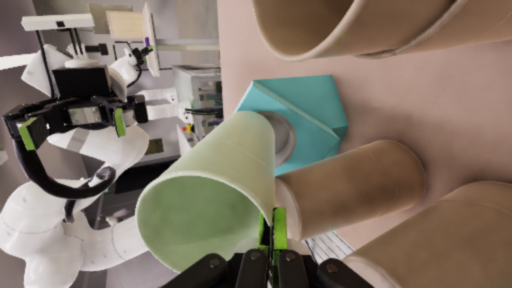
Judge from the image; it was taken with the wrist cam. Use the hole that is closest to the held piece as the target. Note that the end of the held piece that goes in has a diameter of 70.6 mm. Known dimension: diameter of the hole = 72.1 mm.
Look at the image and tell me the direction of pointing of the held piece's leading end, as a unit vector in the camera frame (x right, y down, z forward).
[0.14, -0.41, 0.90]

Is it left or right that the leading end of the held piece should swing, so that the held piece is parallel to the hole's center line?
left

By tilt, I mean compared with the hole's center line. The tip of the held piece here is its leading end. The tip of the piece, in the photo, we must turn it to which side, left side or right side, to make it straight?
left

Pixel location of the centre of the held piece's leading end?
(247, 136)

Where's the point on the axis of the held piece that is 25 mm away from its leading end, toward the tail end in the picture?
(243, 145)

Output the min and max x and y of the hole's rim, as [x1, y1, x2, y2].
[235, 114, 292, 167]

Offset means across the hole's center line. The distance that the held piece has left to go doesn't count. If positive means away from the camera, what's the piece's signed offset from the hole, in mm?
-10 mm

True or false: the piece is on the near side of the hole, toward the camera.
True

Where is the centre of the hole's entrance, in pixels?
(264, 142)

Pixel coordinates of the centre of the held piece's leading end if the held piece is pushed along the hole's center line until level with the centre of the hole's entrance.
(247, 134)

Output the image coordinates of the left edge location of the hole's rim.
(235, 142)

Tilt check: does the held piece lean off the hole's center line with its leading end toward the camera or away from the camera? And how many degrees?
1° toward

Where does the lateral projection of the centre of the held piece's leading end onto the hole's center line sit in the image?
(264, 144)

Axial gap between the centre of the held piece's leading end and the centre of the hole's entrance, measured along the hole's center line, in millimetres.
Unclear from this far: about 0 to 22 mm. A closer look would settle it.
